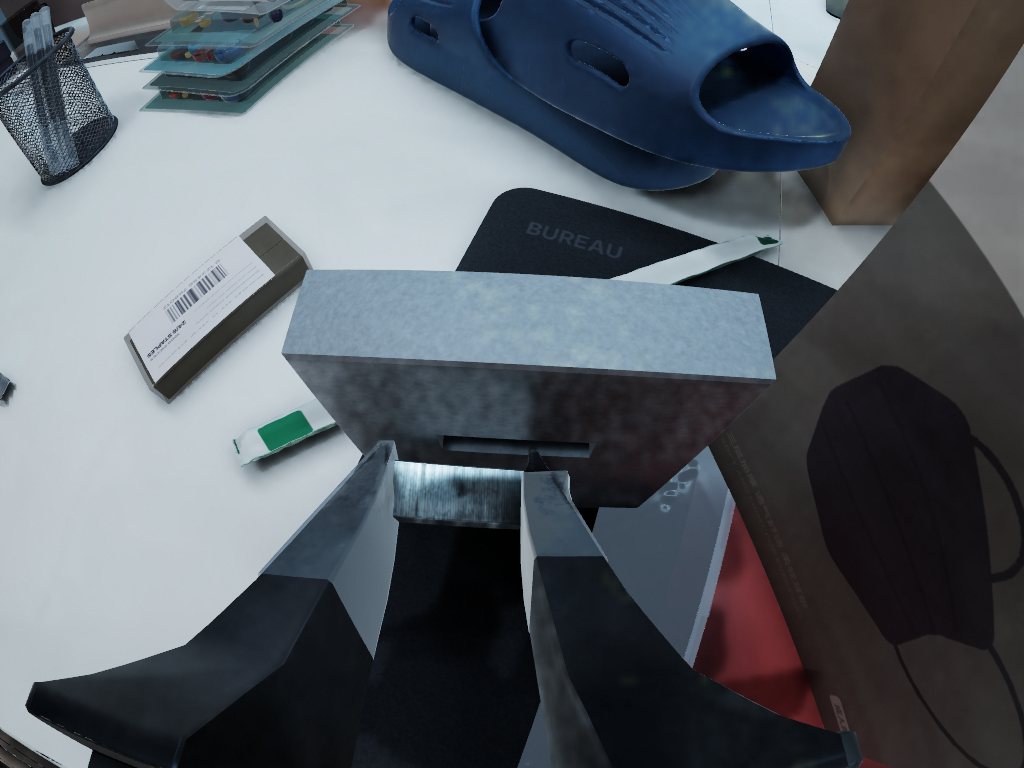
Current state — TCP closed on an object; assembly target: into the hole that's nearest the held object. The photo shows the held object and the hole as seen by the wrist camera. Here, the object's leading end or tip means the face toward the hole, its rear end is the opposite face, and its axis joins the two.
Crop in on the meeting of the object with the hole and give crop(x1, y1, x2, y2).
crop(200, 170, 650, 620)
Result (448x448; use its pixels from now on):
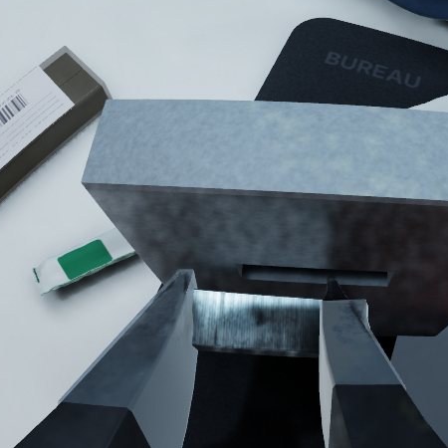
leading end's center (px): (254, 297)
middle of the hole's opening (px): (314, 276)
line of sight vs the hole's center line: 71.6 deg
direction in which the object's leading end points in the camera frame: [0.01, -0.89, 0.45]
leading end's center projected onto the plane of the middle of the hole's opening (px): (256, 275)
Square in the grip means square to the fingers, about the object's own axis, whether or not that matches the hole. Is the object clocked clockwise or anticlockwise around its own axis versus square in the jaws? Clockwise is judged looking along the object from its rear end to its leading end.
clockwise
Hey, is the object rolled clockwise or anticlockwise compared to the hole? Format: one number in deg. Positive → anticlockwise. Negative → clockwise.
-9.4
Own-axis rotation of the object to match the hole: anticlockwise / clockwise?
anticlockwise
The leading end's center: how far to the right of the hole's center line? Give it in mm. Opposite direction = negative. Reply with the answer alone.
-13
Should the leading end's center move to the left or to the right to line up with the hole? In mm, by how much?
13 mm right
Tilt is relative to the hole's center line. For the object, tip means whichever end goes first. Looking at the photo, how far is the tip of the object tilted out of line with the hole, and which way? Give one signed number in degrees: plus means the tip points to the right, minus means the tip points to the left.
-2.3°
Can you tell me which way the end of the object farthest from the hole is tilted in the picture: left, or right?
Right
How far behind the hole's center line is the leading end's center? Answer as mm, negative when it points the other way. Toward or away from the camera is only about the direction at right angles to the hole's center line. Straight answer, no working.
+3
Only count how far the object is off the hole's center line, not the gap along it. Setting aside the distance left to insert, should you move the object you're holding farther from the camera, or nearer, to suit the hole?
Nearer
